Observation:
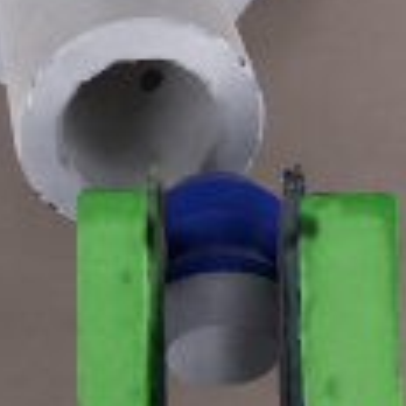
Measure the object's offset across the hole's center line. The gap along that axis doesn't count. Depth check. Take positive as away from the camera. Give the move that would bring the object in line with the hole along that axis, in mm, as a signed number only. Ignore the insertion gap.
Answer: -8.1
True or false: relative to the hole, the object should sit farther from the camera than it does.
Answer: False
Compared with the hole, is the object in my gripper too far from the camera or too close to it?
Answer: It's too far from the camera.
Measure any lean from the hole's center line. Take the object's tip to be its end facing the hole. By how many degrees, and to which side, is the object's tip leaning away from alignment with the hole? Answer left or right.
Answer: 11 degrees, right
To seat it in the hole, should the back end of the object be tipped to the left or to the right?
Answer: right
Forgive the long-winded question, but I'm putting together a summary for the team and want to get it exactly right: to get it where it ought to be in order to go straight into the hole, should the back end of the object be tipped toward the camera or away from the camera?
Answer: Toward
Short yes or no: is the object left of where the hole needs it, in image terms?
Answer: No
